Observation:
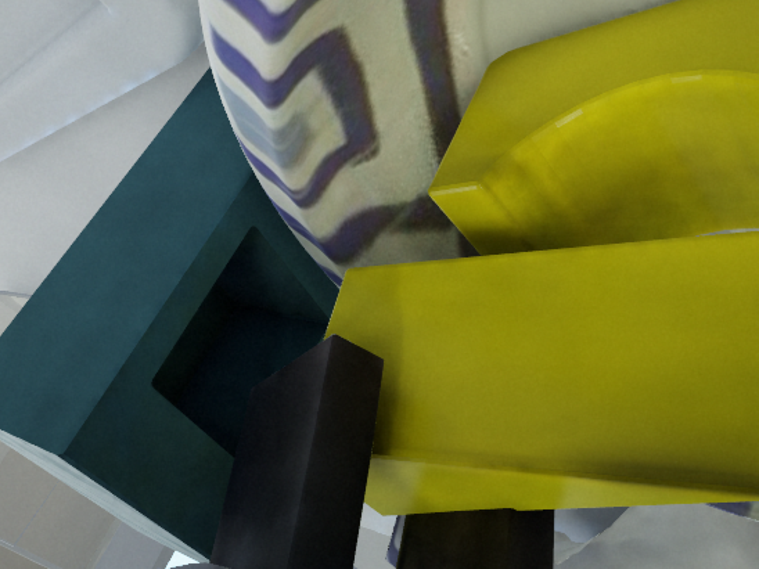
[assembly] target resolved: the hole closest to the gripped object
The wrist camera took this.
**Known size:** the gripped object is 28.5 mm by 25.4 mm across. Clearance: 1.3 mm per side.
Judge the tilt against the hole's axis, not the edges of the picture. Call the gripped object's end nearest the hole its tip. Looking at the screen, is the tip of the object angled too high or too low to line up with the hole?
Too low
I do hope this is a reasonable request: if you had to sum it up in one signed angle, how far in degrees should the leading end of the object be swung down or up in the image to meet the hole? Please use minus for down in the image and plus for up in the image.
+10°
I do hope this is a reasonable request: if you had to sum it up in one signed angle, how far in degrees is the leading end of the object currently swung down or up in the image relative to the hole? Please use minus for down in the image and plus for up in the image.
-10°
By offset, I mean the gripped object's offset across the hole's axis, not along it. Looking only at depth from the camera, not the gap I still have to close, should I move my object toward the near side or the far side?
Toward the near side.
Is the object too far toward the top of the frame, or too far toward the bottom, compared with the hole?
Too far toward the bottom
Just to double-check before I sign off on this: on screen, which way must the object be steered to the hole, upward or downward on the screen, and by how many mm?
Upward, 2.7 mm
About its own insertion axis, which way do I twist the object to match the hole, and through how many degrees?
Clockwise, through 4 degrees.
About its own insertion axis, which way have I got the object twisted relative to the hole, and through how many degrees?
Counterclockwise, through 4 degrees.
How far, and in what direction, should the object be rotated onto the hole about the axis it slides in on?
4 degrees clockwise
